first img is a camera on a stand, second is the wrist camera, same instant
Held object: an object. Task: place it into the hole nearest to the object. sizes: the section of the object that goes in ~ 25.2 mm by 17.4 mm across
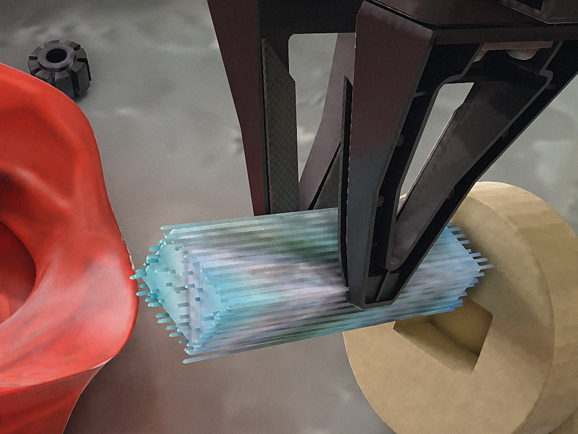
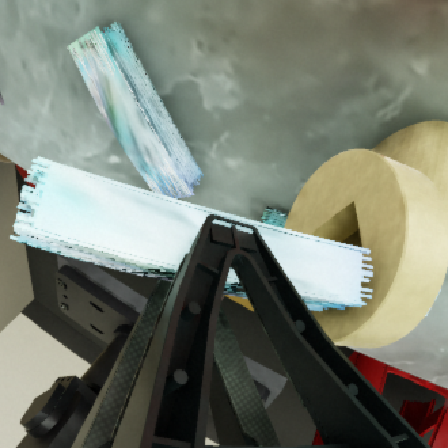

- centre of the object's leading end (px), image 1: x=447, y=254
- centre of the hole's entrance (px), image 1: x=442, y=322
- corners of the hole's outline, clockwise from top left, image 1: x=415, y=263, x=494, y=314, x=469, y=382, x=392, y=329
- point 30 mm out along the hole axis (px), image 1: x=366, y=336
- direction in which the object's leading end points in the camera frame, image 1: [0.66, -0.08, 0.75]
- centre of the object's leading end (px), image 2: x=345, y=282
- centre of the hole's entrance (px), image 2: x=332, y=243
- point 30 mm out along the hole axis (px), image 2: x=258, y=223
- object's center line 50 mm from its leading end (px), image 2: x=201, y=252
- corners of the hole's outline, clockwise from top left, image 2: x=305, y=237, x=354, y=199, x=363, y=250, x=311, y=284
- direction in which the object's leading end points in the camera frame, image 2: [0.87, 0.32, 0.38]
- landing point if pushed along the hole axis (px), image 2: x=348, y=283
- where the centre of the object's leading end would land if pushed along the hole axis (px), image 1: x=450, y=253
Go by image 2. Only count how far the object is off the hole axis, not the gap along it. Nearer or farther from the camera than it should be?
nearer
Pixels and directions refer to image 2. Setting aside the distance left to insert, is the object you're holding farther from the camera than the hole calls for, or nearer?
Nearer
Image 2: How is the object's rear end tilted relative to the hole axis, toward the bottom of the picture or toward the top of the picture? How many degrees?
down, 1 degree
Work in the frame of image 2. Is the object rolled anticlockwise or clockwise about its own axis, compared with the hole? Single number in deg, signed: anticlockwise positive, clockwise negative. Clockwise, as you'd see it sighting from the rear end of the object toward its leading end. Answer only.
-18
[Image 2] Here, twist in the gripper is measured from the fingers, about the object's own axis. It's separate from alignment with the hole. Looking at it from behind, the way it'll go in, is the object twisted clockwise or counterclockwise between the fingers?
clockwise
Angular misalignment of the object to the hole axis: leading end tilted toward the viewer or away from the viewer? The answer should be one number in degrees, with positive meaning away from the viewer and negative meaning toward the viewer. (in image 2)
0
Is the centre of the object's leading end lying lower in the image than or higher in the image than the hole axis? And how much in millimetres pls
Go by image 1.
higher, 16.7 mm
